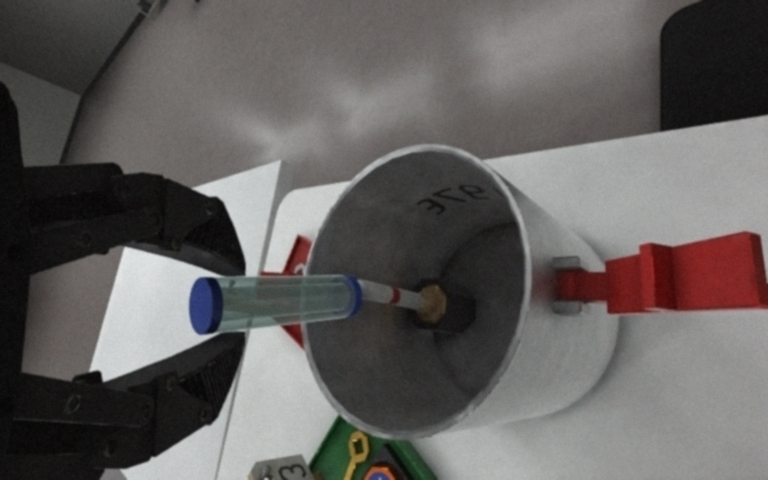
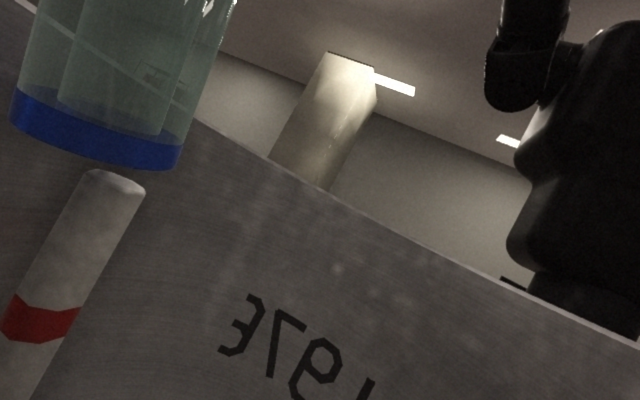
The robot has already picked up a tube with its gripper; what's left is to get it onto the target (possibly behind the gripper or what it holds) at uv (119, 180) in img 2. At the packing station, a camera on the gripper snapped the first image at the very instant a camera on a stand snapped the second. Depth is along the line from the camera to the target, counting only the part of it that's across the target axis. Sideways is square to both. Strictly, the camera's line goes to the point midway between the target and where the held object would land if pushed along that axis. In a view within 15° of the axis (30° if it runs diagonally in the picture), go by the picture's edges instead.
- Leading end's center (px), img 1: (348, 296)
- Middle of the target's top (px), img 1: (357, 288)
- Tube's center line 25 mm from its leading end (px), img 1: (317, 298)
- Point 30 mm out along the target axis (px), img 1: (323, 280)
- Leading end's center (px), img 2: (104, 143)
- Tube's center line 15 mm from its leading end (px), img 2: (126, 75)
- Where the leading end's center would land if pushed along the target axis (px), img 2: (88, 171)
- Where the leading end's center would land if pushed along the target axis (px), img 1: (355, 297)
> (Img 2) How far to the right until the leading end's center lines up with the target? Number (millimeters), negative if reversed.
5.7
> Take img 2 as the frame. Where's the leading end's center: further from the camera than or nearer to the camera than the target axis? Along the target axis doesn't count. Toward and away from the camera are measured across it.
Nearer
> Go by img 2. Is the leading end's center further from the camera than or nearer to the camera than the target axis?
Nearer
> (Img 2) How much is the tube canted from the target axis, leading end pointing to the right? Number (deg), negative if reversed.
9
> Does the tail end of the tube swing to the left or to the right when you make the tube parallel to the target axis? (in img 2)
Right
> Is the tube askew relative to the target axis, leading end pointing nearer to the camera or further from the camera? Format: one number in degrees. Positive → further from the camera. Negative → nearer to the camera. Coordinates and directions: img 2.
7
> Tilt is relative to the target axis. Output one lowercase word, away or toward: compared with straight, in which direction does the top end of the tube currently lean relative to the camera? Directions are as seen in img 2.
toward
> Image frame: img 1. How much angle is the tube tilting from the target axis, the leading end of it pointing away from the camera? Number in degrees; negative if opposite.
1
